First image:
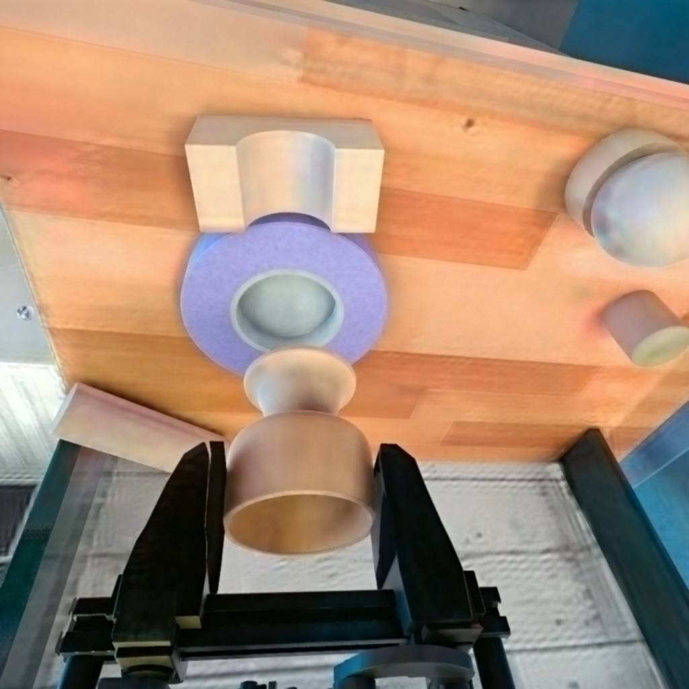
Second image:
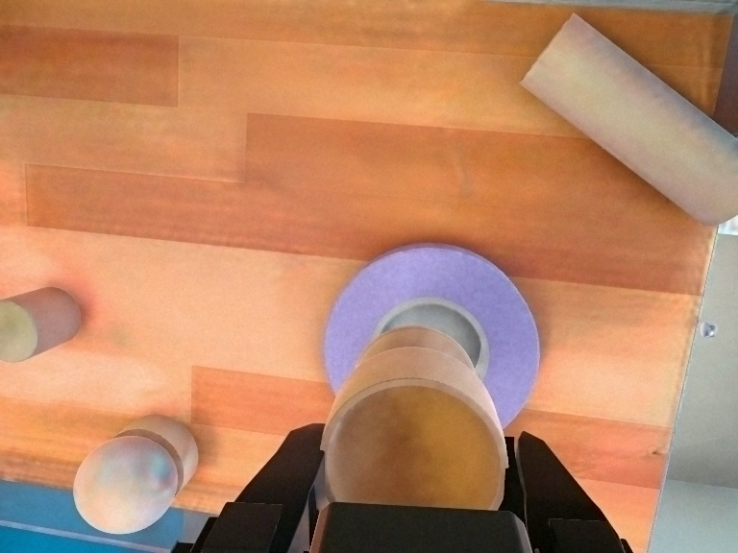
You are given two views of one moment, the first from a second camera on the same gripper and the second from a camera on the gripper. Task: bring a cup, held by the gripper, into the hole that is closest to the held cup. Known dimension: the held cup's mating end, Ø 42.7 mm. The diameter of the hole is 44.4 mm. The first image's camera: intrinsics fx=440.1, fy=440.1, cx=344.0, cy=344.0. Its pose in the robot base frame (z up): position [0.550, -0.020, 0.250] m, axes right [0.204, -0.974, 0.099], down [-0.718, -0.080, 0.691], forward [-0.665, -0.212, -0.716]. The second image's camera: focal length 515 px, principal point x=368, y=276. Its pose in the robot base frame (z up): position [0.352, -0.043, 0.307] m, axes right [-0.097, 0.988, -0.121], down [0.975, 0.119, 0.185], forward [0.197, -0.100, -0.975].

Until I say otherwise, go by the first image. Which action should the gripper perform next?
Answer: Move the cup 4.6 mm to the left and 2.3 mm nearer to the camera. Then push it straight in.
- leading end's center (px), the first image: x=300, y=383
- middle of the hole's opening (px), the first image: x=287, y=316
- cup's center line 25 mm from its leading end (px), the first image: x=300, y=439
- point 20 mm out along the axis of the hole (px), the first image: x=288, y=347
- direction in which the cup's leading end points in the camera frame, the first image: [-0.07, -0.71, 0.70]
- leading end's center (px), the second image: x=414, y=384
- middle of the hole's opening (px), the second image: x=428, y=354
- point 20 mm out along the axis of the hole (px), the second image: x=428, y=372
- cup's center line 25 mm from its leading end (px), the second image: x=413, y=415
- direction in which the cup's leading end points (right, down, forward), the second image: [0.10, -0.16, 0.98]
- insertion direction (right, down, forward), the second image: [0.12, -0.19, 0.98]
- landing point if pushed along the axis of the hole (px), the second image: x=417, y=349
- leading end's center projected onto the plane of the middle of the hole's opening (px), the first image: x=298, y=319
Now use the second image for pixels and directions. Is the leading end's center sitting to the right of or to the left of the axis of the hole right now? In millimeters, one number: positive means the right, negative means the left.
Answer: -4.8
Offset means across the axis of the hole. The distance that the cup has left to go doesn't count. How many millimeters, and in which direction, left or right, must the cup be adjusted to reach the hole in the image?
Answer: 4.8 mm, right
